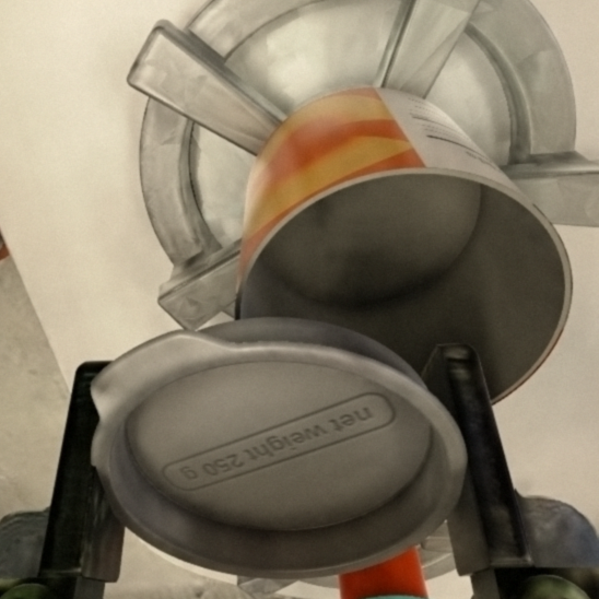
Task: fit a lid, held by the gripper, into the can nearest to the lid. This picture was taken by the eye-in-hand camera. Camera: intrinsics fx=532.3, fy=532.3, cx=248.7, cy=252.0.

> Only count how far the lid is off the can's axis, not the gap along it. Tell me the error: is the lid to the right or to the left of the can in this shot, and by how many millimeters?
To the left, 26.5 millimeters
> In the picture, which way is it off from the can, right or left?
left
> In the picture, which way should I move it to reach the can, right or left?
right
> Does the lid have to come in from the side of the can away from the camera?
Yes
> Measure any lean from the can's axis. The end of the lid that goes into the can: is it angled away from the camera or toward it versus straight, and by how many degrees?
Toward the camera, 1.7°
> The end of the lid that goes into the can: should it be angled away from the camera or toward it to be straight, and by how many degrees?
Away from the camera, 1.7°
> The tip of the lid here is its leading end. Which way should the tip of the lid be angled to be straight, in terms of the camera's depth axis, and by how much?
Away from the camera, 1.7°
